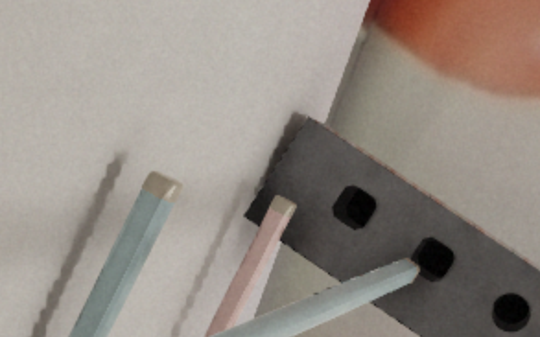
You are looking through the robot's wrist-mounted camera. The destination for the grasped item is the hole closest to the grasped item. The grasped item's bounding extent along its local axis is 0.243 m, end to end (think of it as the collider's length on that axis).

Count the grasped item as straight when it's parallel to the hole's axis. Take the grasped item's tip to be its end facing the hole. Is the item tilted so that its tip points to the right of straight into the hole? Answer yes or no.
yes
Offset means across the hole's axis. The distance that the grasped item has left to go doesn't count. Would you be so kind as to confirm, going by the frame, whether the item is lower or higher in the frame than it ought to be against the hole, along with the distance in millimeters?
Lower, 3.1 mm
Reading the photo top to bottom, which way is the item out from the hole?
Toward the bottom
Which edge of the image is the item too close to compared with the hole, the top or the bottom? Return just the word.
bottom
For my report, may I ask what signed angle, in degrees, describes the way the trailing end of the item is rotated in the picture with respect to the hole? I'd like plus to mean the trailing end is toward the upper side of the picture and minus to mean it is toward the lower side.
-2°
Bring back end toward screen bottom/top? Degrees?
Toward screen top, 2°
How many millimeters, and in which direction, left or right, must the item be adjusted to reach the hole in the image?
7.1 mm, right
